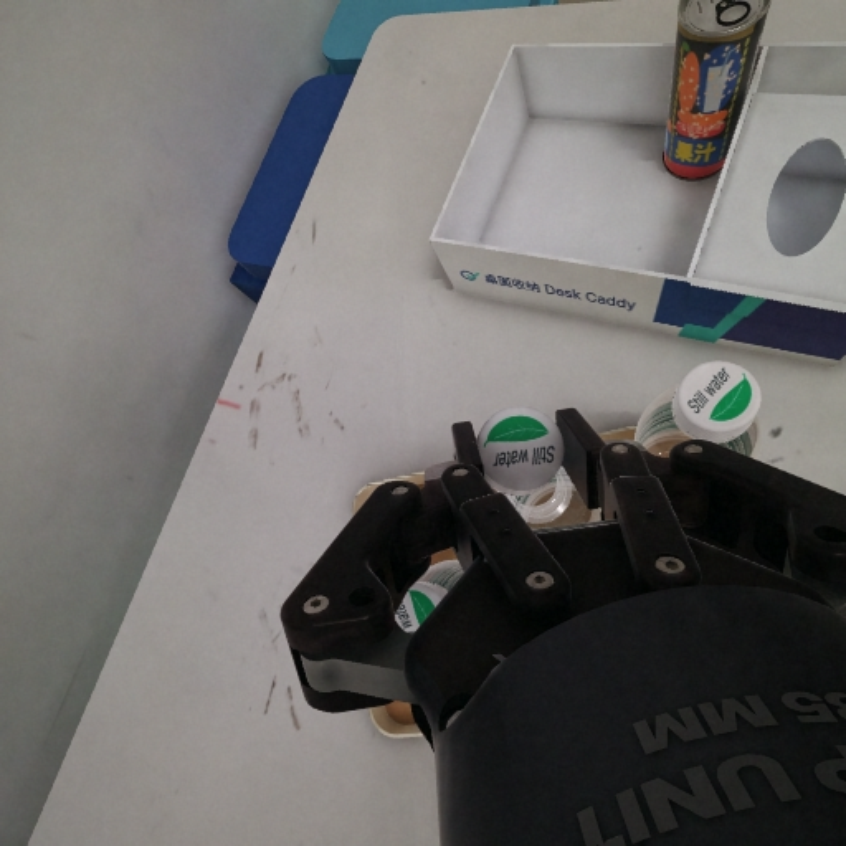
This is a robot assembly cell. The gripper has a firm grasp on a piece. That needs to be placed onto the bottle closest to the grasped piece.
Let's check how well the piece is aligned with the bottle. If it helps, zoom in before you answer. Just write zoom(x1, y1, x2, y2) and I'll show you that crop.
zoom(420, 400, 600, 580)
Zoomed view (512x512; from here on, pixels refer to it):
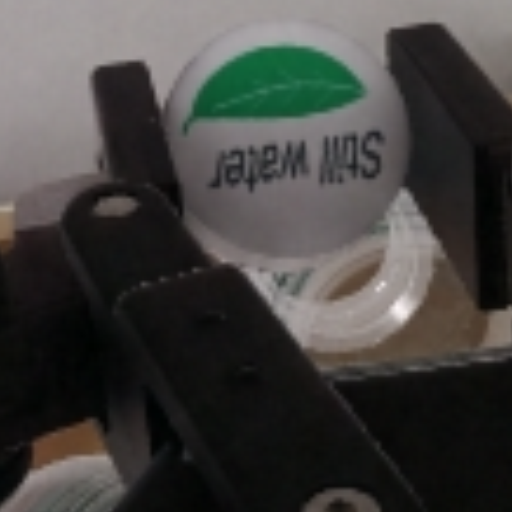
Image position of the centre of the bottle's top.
(318, 233)
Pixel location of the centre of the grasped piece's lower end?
(273, 153)
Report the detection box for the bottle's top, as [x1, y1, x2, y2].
[237, 154, 402, 315]
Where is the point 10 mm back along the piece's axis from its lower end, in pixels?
(282, 141)
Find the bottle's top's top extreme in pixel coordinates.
(313, 153)
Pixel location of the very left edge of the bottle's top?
(236, 238)
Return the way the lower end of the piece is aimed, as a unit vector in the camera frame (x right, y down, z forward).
[0.06, 0.21, 0.98]
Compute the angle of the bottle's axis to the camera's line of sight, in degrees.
13
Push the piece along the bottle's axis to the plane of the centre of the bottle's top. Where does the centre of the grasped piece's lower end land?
(311, 206)
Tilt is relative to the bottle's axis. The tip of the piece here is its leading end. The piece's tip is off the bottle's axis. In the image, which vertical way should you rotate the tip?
Down
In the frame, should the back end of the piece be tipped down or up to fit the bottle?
up
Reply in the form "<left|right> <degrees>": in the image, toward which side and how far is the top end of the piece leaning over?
right 15
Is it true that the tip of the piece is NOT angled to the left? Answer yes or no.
no
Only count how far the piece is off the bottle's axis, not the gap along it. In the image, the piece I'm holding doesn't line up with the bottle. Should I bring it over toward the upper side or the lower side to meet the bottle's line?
lower
